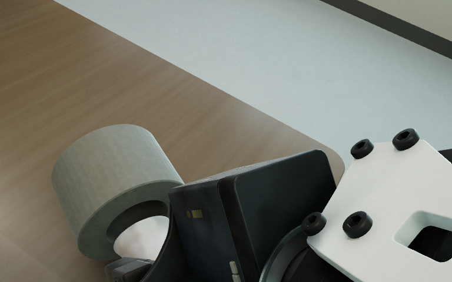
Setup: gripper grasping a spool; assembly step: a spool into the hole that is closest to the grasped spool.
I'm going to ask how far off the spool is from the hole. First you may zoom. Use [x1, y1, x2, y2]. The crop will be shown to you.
[80, 150, 210, 280]
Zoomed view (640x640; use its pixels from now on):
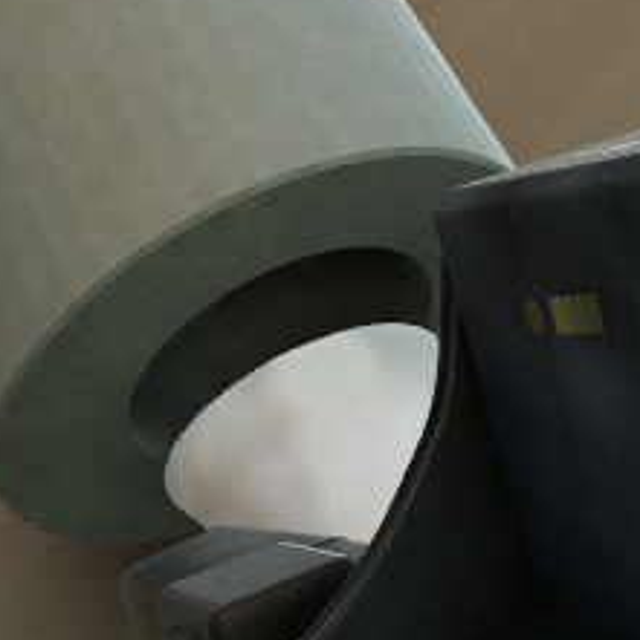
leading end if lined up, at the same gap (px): (310, 403)
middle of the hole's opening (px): (285, 358)
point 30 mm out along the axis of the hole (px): (420, 607)
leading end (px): (306, 415)

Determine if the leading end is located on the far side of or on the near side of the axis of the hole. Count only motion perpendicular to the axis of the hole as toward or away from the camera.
far side

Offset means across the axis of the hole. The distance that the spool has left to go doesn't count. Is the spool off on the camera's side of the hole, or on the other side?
the other side

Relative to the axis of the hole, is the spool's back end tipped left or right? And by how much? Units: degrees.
left, 1°

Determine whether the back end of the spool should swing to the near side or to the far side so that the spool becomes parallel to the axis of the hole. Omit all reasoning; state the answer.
near side

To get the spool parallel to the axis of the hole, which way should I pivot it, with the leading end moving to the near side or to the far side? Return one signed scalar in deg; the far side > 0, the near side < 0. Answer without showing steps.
+3
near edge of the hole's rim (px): (245, 282)
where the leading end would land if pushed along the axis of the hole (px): (282, 369)
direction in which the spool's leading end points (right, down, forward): [-0.51, -0.70, 0.49]
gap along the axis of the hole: 0.6 cm
